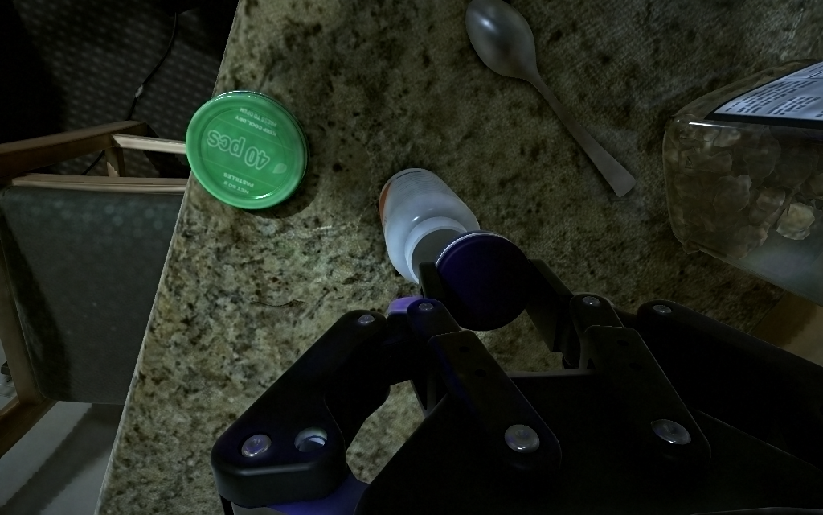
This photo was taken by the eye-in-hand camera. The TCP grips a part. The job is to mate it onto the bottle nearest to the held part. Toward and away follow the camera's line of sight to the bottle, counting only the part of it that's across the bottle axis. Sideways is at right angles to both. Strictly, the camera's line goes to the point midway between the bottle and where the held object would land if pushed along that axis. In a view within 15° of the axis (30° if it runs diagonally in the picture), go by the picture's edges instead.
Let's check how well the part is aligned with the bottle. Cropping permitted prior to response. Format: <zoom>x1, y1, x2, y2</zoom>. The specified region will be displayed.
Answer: <zoom>390, 190, 570, 370</zoom>
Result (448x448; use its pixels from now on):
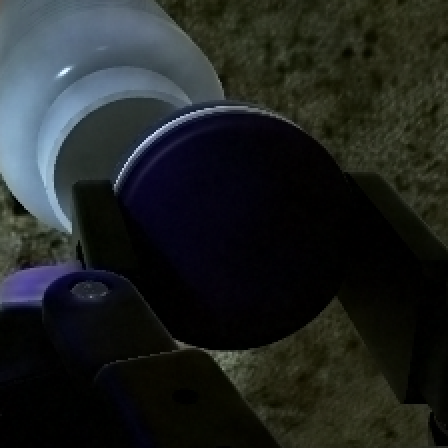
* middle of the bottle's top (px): [133, 173]
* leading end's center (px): [218, 213]
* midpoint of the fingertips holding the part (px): [220, 226]
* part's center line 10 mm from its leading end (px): [230, 230]
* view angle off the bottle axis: 26°
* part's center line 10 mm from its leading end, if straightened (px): [236, 240]
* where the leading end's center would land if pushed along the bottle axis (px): [187, 166]

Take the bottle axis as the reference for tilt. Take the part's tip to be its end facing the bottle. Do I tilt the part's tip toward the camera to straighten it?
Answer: Yes.

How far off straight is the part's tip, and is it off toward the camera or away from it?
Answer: 11°, away from the camera
